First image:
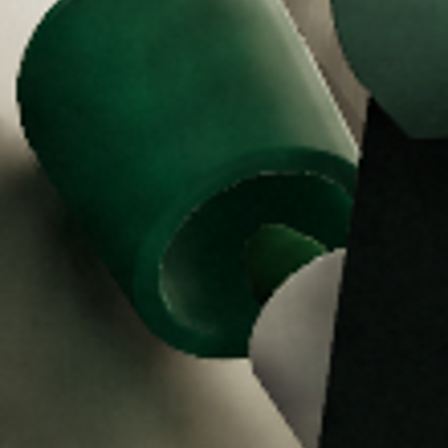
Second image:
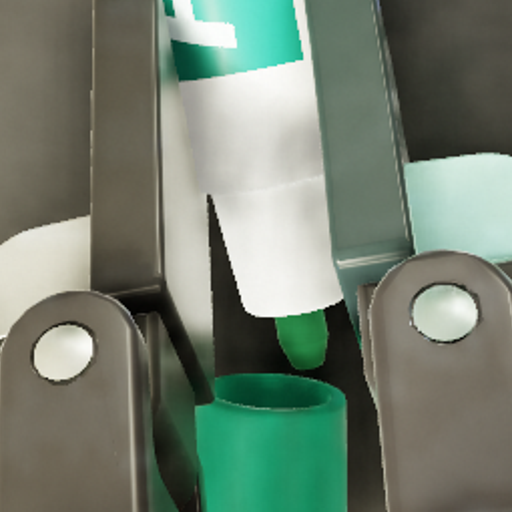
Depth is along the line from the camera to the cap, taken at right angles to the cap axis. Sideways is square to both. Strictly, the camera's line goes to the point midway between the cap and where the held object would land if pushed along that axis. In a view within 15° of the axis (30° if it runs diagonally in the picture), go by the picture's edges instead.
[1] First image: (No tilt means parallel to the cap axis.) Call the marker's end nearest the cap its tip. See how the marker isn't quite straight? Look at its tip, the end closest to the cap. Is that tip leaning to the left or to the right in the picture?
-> Left

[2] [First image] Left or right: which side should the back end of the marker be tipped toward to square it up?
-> Left

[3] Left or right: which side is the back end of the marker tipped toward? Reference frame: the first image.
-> Right

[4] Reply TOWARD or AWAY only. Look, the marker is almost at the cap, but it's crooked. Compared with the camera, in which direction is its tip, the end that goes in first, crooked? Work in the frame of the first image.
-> TOWARD

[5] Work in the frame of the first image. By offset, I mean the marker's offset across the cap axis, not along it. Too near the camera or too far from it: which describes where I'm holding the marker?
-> Too near the camera.

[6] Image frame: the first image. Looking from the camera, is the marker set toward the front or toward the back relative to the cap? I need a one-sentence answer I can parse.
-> It is set toward the front.

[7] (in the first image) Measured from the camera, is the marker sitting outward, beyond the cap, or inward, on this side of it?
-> Inward
